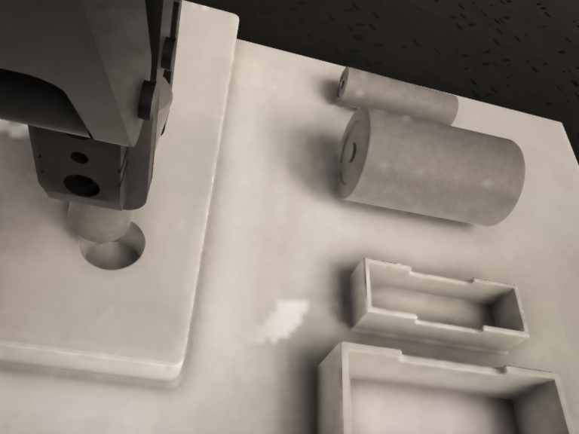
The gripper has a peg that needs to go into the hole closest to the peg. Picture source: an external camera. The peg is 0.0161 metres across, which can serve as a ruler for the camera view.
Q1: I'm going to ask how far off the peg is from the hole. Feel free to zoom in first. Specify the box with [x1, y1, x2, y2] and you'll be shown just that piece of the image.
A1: [10, 160, 180, 330]
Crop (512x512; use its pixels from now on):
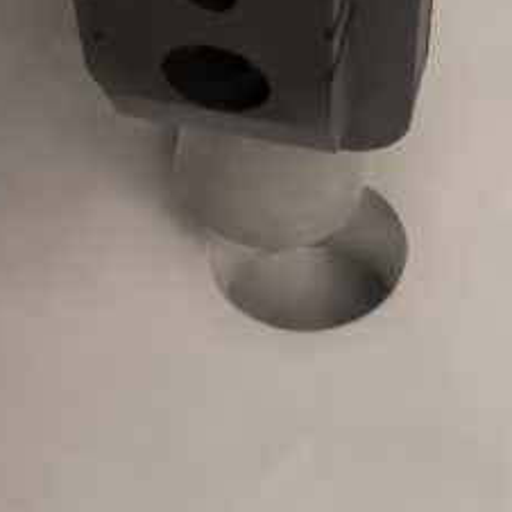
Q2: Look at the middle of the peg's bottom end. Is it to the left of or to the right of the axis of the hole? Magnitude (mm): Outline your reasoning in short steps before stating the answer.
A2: Lower end at (270, 175), hole at (309, 247)
Gap along the axis ≈ 2.1 mm
Pushed straight in, it lands at (270, 188)
Its miss has a component of 37.5 px to the left
Scale that way ≈ 11.67 px/mm
Offset = 37.5 / 11.67 = 3.2 mm
Final answer: left, 3.2 mm
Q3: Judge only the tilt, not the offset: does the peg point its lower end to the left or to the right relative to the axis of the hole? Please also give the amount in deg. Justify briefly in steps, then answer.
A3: Lower end at (270, 175)
10 mm back along its center line: (286, 112)
If it were straight, that would be at (267, 109)
The difference has a component of 18.5 px to the right
At about 12.41 px/mm, that's 18.5 / 12.41 = 1.5 mm
Its top leans asin(1.5 / 10) = 9° that way, so its lower end points to the left
Final answer: left, 9 degrees
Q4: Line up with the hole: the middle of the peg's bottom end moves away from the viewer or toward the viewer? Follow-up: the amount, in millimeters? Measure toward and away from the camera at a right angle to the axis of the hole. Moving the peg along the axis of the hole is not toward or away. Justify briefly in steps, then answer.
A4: Lower end at (270, 175), hole at (309, 247)
Gap along the axis ≈ 2.1 mm
Pushed straight in, it lands at (270, 188)
Its miss has a component of 59.7 px away from the viewer
Scale that way ≈ 9.25 px/mm
Offset = 59.7 / 9.25 = 6.5 mm
Final answer: toward, 6.5 mm
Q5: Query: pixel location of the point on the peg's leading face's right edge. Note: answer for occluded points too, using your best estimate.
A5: (361, 180)
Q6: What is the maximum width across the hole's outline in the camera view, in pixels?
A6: 196 px
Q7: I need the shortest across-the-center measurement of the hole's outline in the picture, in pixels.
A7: 156 px
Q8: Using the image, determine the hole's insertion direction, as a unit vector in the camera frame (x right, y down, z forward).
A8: [-0.27, 0.56, 0.78]
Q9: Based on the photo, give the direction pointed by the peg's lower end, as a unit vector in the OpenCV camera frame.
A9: [-0.41, 0.54, 0.74]
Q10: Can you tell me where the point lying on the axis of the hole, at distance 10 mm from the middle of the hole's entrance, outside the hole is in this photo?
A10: (309, 185)
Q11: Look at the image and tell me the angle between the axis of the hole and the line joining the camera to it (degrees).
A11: 32 degrees
